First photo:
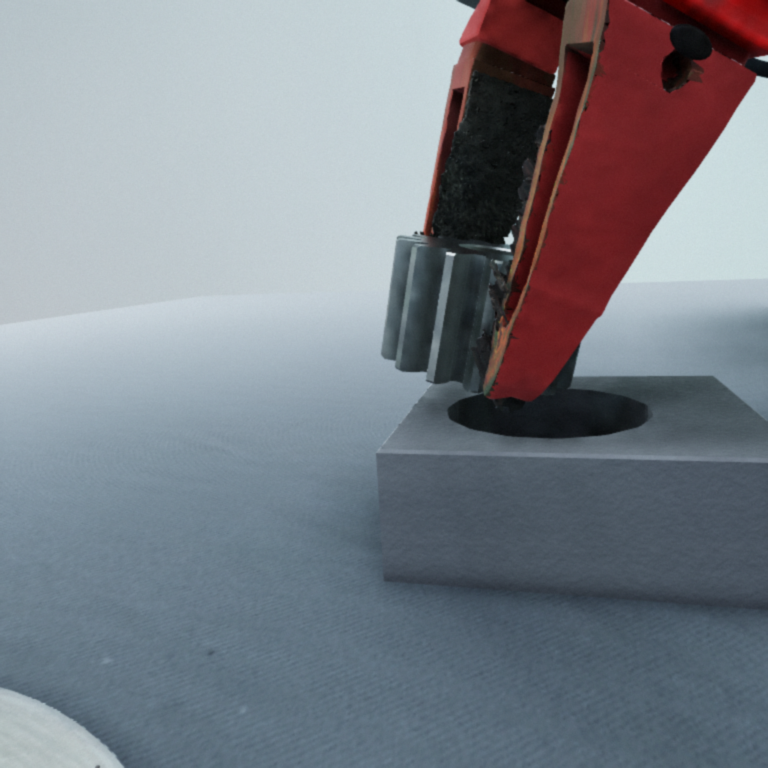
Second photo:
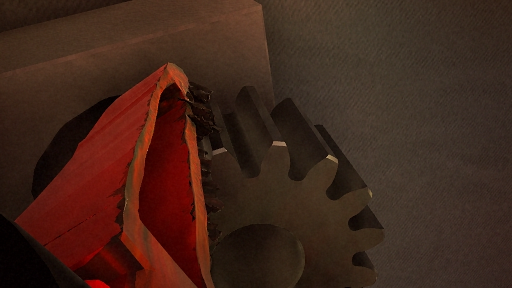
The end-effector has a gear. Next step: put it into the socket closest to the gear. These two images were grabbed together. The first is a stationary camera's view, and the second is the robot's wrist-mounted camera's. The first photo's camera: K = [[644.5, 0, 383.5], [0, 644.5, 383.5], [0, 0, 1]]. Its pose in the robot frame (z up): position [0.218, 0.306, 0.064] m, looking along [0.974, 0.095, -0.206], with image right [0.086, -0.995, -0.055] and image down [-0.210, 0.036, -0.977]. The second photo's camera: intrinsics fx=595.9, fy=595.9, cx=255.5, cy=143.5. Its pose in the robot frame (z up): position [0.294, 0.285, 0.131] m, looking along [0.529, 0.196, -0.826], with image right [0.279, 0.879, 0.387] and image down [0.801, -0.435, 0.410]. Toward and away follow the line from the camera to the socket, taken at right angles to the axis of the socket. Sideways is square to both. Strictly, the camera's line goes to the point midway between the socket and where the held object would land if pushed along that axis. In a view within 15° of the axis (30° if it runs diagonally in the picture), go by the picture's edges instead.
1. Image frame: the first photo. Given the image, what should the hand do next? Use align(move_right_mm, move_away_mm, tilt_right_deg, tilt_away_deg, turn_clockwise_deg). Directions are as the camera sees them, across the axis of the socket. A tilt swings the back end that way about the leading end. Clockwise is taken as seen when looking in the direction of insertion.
align(15.4, -0.1, -12, 4, 0)
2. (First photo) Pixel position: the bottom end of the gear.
(474, 364)
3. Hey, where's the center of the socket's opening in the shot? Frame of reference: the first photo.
(545, 409)
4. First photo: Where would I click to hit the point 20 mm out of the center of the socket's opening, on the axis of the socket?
(545, 319)
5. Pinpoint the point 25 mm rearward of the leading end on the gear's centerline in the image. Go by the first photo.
(494, 251)
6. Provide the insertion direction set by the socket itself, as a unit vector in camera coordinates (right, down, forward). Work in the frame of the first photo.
[0.06, 0.98, 0.21]
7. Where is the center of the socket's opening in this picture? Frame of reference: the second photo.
(144, 192)
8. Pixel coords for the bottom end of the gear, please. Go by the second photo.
(232, 188)
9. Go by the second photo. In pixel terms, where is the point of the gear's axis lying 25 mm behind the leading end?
(256, 264)
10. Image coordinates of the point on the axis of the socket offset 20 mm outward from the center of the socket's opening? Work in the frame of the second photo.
(171, 246)
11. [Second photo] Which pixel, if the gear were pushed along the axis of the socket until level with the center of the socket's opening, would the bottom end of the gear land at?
(215, 164)
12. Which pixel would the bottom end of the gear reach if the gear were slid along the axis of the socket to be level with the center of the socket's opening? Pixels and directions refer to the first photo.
(475, 409)
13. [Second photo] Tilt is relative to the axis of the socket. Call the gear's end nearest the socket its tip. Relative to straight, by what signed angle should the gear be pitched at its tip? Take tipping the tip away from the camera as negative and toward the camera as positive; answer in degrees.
+6°
